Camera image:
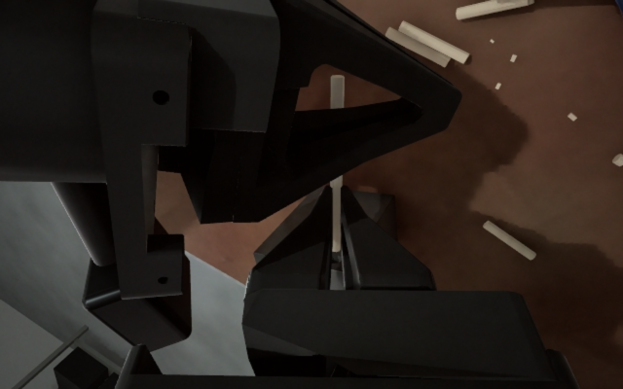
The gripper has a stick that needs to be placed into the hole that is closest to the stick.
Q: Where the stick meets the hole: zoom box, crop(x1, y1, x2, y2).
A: crop(280, 200, 380, 300)
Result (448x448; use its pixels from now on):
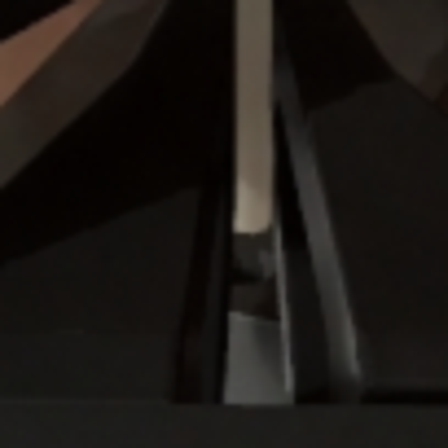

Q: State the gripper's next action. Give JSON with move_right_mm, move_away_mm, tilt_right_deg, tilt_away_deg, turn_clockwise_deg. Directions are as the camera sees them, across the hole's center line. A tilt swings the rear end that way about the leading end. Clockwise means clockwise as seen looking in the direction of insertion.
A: {"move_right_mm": -0.9, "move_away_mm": -4.0, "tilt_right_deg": -8, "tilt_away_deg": 3, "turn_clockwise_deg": 0}
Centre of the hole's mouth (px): (246, 266)
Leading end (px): (248, 222)
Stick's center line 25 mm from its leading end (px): (250, 21)
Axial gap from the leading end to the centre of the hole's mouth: 2.5 mm
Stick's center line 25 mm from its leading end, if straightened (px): (215, 17)
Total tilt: 8°
